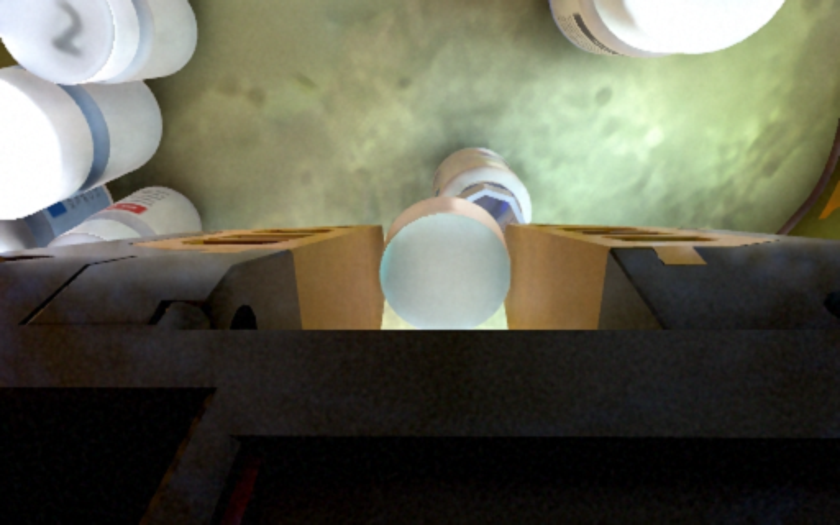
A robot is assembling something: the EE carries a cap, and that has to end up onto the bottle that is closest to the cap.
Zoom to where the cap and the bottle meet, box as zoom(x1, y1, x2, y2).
zoom(300, 100, 550, 350)
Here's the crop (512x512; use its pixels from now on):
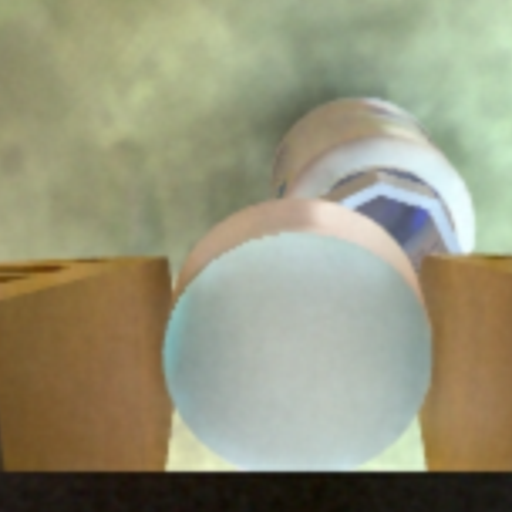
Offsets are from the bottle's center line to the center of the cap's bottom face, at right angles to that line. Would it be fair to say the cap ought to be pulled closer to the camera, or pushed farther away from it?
pushed
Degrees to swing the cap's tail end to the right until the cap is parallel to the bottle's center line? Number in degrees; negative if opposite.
2.1
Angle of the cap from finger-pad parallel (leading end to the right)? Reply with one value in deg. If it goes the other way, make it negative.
0.1
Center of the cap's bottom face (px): [296, 317]
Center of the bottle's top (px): [384, 261]
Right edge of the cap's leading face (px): [420, 289]
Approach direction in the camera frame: [0.00, -0.34, 0.94]
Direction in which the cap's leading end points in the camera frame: [0.03, -0.38, 0.93]
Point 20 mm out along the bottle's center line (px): [405, 317]
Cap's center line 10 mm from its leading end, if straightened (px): [301, 355]
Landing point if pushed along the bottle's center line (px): [287, 234]
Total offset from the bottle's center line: 0.0121 m
